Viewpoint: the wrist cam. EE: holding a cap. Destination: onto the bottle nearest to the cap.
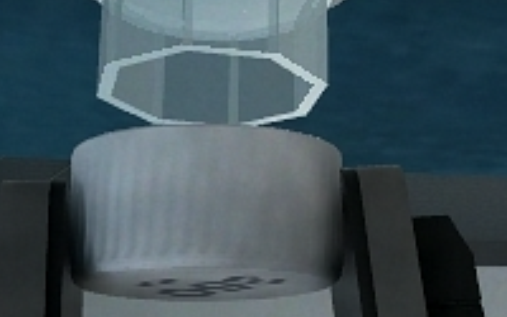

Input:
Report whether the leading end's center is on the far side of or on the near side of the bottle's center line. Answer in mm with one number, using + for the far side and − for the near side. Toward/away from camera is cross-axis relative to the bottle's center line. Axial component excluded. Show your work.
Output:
Leading end at (208, 156), bottle at (211, 90)
Gap along the axis ≈ 4.0 mm
Pushed straight on, it lands at (209, 123)
Its miss has a component of 32.7 px to the far side
Scale that way ≈ 3.23 px/mm
Offset = 32.7 / 3.23 = 10.1 mm
Answer: +10.1

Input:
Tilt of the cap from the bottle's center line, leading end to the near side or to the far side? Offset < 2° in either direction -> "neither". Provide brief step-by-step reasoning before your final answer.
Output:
If it were straight, the cap would be seen about 72° from end-on
It's seen about 76° from end-on
Its rear end leans 76 - 72 = 4° to the far side, so its leading end points to the near side
Answer: near side

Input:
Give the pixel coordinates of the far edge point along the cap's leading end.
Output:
(208, 184)

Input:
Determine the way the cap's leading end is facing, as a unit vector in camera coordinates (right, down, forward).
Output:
[-0.03, -0.97, 0.24]

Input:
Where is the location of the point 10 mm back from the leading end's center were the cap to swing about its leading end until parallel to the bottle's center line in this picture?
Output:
(206, 243)

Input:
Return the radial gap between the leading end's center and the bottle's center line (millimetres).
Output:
10.1 mm
